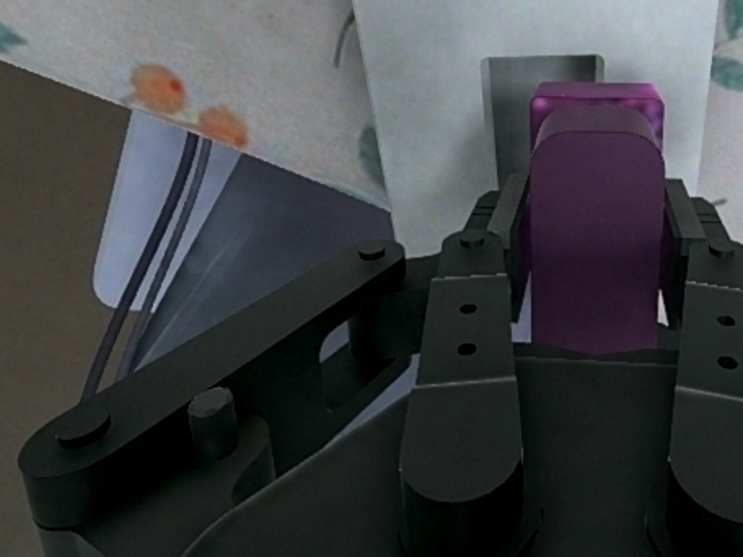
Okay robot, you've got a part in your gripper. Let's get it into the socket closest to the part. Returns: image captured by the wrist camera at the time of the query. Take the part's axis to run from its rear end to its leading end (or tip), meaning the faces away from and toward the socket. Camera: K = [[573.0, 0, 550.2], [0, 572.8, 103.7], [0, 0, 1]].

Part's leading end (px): [593, 191]
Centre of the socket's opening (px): [544, 156]
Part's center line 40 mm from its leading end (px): [595, 262]
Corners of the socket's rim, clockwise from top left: [479, 57], [604, 54], [600, 239], [494, 242]
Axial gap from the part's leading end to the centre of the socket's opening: 14.5 mm
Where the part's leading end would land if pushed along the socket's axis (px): [589, 163]
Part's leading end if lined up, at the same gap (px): [545, 183]

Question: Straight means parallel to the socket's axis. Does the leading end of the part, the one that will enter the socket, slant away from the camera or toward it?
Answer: away

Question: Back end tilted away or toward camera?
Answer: toward

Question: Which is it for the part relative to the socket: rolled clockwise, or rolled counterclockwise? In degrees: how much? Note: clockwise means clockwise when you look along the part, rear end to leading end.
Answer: Clockwise, 1°

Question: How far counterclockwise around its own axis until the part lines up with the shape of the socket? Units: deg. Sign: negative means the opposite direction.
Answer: 1

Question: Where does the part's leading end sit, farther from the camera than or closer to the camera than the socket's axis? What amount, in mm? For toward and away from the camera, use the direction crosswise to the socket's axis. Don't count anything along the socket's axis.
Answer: Farther, 4.0 mm

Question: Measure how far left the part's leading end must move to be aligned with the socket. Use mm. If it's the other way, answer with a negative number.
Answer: 13.5

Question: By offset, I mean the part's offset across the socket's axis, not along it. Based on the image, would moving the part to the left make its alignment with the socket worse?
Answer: No

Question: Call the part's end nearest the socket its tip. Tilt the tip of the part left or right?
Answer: Left

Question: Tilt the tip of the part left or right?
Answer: Left
